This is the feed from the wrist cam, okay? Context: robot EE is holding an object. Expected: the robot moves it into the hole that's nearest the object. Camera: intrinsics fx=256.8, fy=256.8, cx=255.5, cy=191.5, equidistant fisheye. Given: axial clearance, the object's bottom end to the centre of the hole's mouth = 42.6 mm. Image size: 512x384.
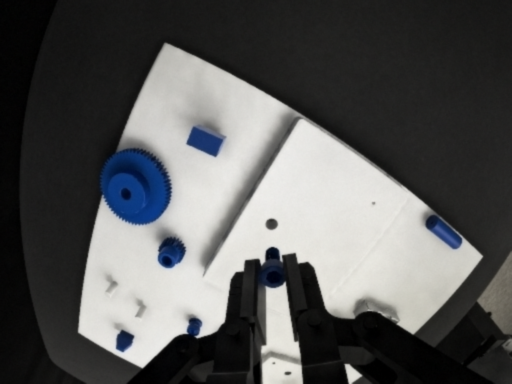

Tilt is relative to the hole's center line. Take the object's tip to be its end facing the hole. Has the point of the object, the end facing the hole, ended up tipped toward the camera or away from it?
Away from it

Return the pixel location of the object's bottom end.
x=272, y=253

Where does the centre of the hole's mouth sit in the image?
x=271, y=224

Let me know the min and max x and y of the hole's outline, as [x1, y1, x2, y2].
[265, 218, 277, 229]

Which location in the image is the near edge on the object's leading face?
x=272, y=246

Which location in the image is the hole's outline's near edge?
x=271, y=218

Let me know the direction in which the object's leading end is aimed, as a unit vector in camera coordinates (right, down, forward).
[0.04, -0.20, 0.98]

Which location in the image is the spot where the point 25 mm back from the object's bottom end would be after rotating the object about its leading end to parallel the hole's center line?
x=273, y=280

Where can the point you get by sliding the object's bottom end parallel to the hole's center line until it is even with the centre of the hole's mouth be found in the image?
x=270, y=221
